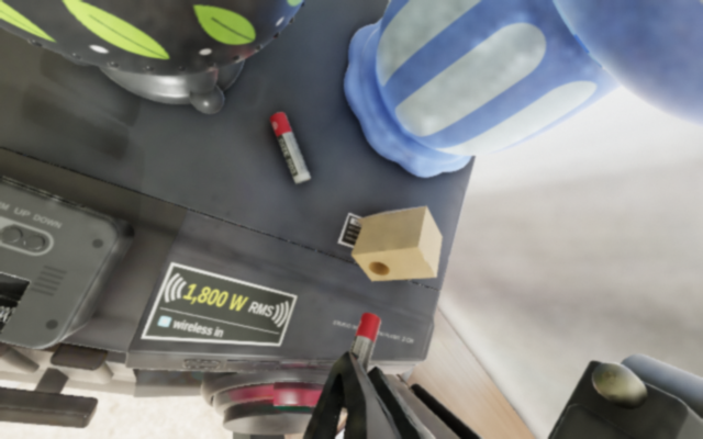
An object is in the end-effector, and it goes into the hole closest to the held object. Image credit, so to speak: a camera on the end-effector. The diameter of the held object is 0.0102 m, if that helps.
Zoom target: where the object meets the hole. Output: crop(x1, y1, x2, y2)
crop(290, 240, 430, 380)
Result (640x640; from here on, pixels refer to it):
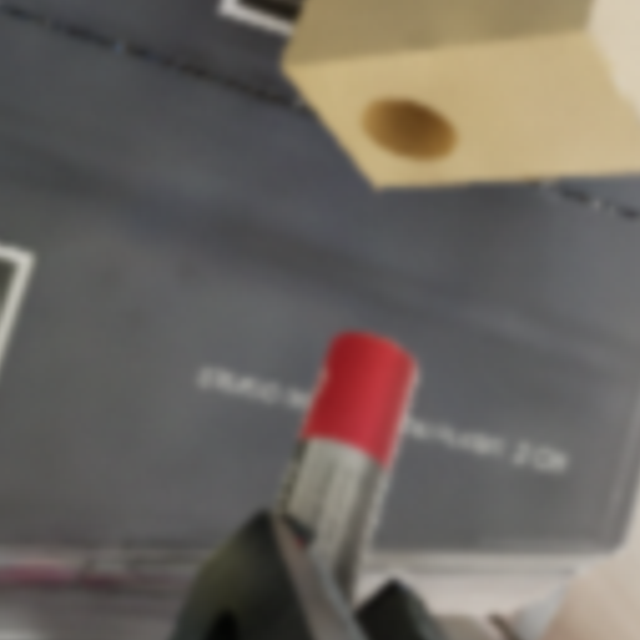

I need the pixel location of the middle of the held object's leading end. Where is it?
(378, 344)

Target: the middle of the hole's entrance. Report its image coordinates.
(408, 130)

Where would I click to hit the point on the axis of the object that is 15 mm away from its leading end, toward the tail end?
(338, 471)

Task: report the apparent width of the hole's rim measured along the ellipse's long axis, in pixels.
101

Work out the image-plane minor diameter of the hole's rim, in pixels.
55

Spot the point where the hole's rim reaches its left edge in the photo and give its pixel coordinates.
(360, 115)

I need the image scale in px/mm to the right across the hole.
7.9

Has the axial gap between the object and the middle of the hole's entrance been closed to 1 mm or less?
no

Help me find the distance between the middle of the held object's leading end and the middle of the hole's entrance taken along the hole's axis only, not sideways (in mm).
28.4

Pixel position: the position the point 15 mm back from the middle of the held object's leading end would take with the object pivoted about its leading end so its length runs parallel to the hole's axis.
(342, 472)

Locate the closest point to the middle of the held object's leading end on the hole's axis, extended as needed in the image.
(348, 331)

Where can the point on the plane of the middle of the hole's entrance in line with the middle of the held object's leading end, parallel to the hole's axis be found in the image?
(435, 141)

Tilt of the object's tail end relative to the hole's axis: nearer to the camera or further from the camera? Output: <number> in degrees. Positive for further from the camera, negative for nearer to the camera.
1

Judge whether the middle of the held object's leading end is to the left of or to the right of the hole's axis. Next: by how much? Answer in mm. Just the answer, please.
3.7 mm right
